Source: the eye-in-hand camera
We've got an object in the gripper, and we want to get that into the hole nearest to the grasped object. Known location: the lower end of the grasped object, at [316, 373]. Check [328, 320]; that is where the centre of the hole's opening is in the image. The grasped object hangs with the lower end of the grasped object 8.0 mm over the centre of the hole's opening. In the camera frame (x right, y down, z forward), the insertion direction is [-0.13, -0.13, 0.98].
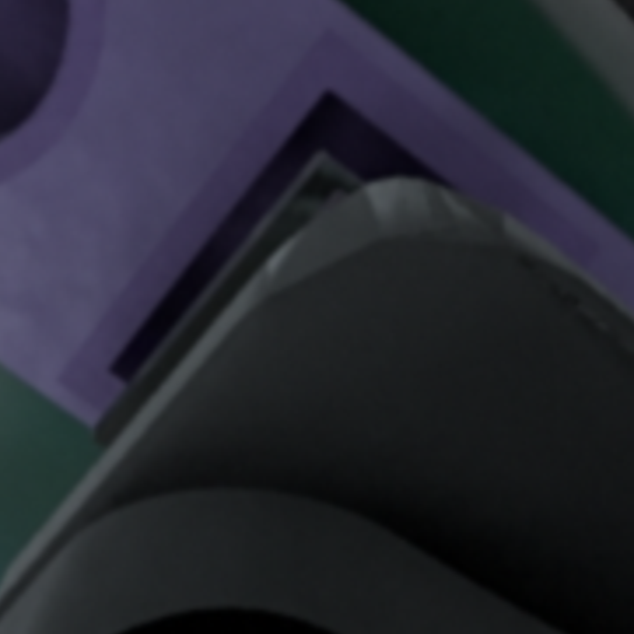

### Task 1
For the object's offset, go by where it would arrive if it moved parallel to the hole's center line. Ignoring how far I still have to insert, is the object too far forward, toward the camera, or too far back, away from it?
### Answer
It's too far back.
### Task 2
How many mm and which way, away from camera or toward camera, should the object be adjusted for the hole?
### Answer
4.6 mm toward the camera.
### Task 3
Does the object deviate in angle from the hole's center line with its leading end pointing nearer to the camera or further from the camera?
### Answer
nearer
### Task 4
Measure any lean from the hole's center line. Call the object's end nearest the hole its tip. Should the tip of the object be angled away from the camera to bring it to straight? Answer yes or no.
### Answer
yes
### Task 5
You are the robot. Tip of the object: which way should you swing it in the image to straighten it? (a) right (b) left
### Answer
a
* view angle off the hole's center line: 22 degrees
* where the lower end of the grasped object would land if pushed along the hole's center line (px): [313, 351]
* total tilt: 8 degrees
